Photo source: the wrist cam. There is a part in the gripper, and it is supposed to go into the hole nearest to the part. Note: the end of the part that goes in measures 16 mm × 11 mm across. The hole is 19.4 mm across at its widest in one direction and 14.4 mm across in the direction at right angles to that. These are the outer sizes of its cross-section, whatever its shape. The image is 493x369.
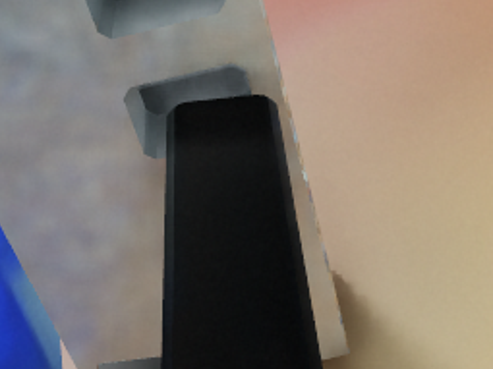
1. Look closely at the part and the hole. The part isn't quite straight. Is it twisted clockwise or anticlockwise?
clockwise
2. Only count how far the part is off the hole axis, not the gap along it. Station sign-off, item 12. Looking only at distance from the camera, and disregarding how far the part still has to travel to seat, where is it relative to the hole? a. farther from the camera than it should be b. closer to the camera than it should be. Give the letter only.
b
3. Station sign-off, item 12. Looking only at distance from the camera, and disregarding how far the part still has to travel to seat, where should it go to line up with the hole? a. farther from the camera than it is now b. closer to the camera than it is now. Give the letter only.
a
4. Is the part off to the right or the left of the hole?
It's off to the right.
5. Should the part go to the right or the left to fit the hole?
It should go to the left.
